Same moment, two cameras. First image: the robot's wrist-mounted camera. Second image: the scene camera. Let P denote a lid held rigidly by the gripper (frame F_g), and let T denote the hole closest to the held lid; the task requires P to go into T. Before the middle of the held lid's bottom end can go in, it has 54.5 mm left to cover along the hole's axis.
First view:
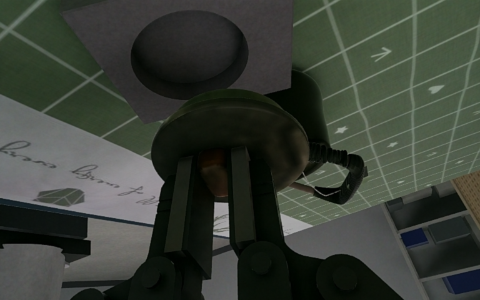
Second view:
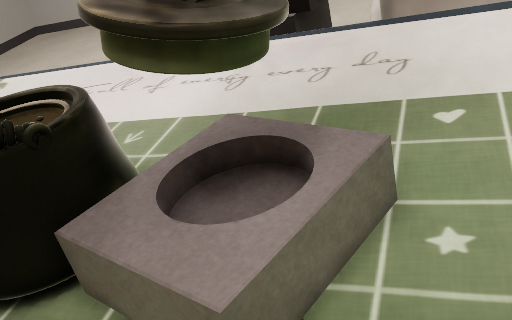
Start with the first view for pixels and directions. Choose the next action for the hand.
Tilt the lid's rear end 9° right and 12° farther from the camera, pivoting on its leading end. Shift the lid 1.03 cm left and 0.95 cm farther from the camera. Then slide it straight in.
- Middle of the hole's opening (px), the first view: [192, 62]
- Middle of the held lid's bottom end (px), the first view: [230, 136]
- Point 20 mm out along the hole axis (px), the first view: [197, 91]
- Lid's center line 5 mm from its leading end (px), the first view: [230, 145]
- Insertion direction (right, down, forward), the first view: [-0.21, -0.85, 0.48]
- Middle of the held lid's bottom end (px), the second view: [187, 45]
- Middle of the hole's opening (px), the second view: [234, 174]
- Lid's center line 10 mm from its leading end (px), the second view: [186, 11]
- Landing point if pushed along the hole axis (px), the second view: [231, 195]
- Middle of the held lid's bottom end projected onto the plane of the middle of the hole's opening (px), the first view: [209, 44]
